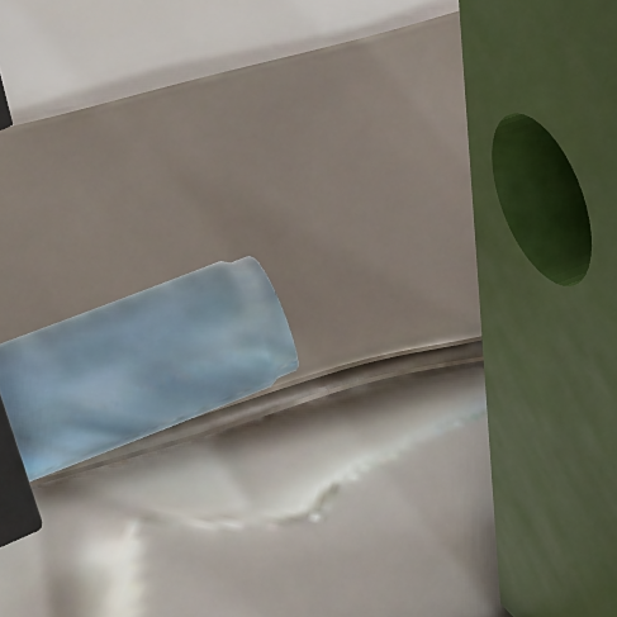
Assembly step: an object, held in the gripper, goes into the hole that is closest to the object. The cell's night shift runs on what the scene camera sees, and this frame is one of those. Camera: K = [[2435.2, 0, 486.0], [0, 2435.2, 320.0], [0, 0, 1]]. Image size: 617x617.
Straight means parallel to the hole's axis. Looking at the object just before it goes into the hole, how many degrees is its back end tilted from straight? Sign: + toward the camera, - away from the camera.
-7°
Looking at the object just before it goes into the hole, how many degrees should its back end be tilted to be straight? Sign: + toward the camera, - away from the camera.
+7°
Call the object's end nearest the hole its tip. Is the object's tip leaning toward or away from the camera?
It's leaning toward the camera.
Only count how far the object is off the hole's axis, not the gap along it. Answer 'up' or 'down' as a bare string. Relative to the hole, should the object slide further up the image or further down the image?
up
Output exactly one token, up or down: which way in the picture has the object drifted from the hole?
down
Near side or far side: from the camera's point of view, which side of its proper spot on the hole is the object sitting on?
Far side
